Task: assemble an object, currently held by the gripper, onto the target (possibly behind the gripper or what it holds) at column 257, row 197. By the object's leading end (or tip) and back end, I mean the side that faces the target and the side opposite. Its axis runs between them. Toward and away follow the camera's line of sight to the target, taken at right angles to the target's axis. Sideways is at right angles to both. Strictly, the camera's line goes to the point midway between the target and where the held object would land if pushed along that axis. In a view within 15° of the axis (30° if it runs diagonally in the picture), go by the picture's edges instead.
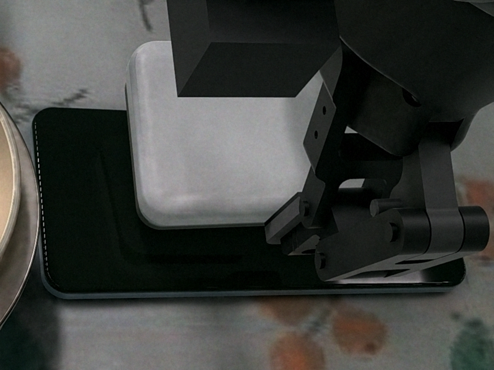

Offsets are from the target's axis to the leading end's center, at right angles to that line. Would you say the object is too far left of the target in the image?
Yes
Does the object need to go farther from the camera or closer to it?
Closer to the camera, by 9.4 mm.
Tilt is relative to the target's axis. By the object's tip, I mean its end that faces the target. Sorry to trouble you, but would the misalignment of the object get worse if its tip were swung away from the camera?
Yes
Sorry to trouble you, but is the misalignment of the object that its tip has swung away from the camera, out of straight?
Yes
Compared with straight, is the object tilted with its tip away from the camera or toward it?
It's tilted with its tip away from the camera.
